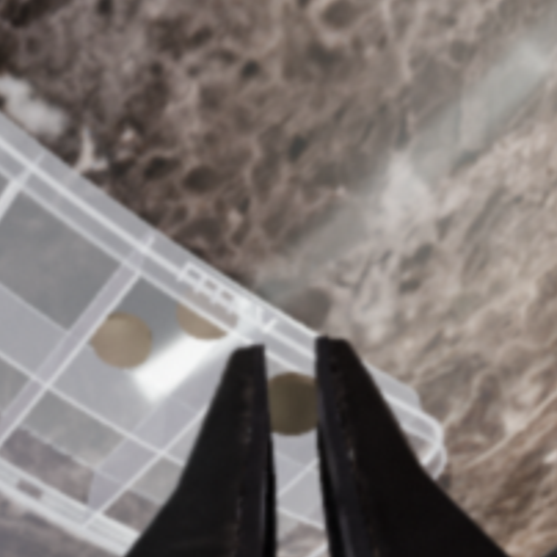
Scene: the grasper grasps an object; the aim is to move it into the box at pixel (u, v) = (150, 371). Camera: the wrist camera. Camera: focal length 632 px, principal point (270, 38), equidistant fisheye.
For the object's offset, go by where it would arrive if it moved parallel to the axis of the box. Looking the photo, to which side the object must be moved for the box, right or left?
Left
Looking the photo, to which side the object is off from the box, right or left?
Right
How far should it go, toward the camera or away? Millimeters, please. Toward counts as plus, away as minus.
+2.6 mm
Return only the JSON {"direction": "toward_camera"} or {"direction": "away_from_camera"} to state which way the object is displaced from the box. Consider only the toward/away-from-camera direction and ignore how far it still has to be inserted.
{"direction": "away_from_camera"}
